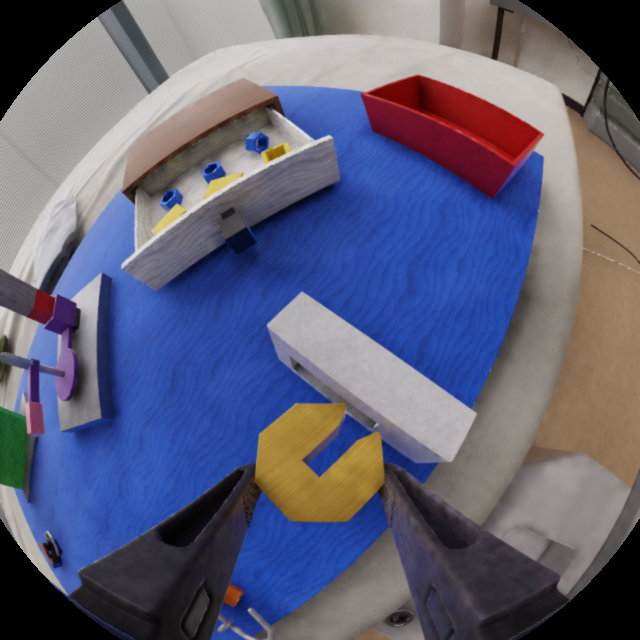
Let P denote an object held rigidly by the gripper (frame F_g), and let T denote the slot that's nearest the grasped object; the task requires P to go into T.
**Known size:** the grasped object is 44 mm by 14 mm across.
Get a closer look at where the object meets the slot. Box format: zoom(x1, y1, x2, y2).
zoom(260, 260, 520, 520)
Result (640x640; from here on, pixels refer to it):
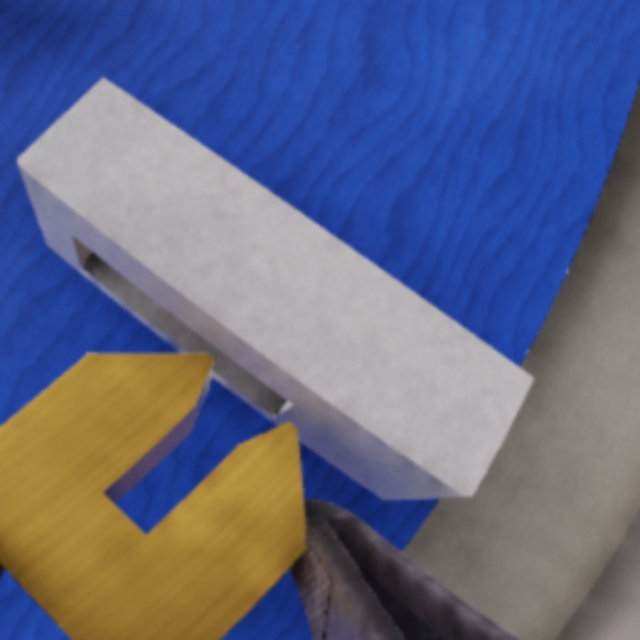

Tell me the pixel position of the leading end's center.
(246, 404)

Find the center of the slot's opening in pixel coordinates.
(176, 330)

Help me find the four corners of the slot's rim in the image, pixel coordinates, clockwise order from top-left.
(71, 234), (293, 404), (274, 416), (80, 266)

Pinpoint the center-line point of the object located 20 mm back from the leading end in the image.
(157, 492)

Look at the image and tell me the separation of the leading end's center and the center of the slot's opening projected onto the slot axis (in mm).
3.3

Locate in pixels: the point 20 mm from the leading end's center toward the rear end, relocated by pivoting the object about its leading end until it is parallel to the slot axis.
(166, 501)

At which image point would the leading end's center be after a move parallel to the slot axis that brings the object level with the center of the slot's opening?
(258, 388)

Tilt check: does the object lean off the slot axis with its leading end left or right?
right

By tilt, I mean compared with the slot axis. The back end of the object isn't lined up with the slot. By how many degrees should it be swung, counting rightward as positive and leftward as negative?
+6°

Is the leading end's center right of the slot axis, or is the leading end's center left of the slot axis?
right

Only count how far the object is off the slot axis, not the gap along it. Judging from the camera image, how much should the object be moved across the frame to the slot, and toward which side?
16.7 mm toward the left

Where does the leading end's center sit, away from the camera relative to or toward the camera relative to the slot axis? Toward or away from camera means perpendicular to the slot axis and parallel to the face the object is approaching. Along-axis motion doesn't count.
toward

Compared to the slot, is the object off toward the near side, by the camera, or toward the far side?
Toward the near side, 3.8 mm.

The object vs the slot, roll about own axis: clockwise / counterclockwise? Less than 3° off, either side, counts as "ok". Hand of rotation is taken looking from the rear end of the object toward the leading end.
counterclockwise

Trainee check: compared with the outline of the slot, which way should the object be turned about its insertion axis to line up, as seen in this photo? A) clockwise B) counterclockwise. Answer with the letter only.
A

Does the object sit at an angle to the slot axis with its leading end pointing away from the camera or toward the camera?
away

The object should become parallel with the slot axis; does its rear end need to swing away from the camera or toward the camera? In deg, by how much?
6° away
